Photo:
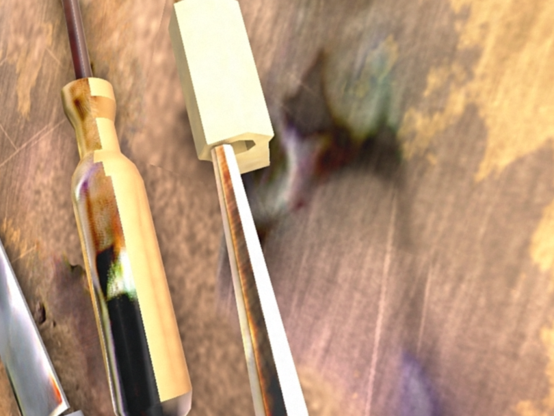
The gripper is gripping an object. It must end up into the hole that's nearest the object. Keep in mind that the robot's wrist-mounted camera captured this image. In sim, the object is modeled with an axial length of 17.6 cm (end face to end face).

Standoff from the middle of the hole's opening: 1.0 mm
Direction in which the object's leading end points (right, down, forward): [-0.21, -0.96, 0.19]
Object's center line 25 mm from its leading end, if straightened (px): [243, 237]
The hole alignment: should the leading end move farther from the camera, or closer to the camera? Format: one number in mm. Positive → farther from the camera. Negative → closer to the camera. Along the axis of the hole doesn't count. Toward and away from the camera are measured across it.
5.7
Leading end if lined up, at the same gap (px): [236, 151]
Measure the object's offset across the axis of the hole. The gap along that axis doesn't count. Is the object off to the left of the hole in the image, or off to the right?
It's off to the left.
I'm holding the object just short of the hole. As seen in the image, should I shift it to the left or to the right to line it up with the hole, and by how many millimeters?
To the right, 3.8 mm
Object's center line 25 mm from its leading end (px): [241, 237]
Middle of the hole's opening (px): [235, 148]
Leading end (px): [221, 148]
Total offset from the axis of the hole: 6.9 mm
